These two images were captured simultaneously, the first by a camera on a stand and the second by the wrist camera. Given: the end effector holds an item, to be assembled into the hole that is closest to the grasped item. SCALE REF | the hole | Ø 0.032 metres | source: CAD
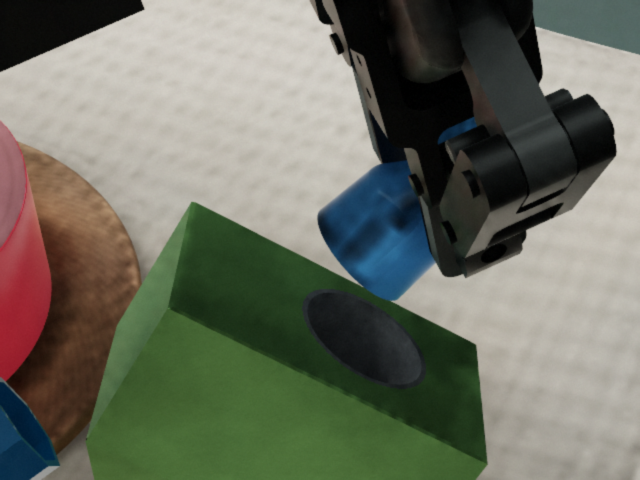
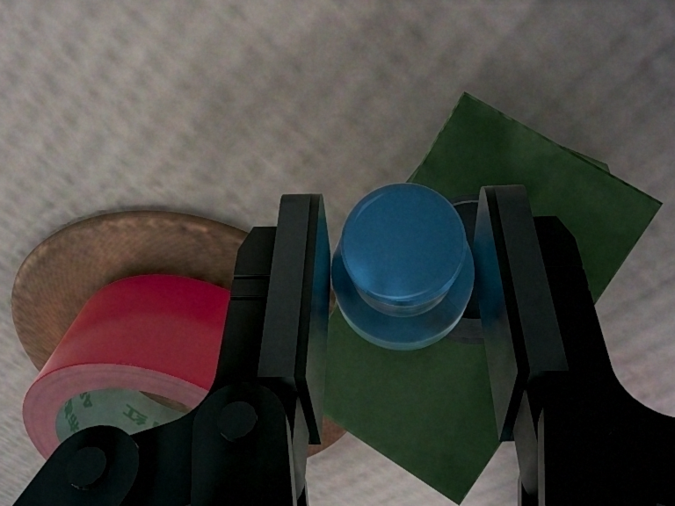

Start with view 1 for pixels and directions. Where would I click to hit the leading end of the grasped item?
x=358, y=254
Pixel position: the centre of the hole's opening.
x=364, y=337
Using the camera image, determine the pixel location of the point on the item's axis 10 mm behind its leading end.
x=388, y=229
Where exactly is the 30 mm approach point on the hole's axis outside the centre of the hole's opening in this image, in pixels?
x=429, y=245
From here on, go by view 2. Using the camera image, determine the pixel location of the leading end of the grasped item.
x=401, y=283
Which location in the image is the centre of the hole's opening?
x=474, y=269
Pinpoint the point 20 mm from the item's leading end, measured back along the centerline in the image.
x=402, y=269
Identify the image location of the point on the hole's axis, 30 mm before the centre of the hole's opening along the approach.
x=474, y=283
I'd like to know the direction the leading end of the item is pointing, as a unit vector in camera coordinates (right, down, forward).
[0.09, 0.17, 0.98]
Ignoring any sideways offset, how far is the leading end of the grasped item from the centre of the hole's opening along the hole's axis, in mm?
13 mm
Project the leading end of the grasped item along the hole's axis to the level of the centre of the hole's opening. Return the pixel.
x=407, y=277
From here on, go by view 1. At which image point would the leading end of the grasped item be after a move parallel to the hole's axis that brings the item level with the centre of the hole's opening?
x=332, y=294
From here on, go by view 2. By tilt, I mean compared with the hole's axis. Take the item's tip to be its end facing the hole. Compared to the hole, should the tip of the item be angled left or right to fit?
Right.
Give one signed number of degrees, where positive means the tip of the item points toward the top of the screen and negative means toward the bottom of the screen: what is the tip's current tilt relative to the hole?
-14
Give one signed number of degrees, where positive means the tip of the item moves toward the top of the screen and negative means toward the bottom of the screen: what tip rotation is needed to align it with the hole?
14
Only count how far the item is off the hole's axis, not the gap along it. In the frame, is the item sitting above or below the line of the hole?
Below
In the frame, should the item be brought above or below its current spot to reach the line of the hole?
Above
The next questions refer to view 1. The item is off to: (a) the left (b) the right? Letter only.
a
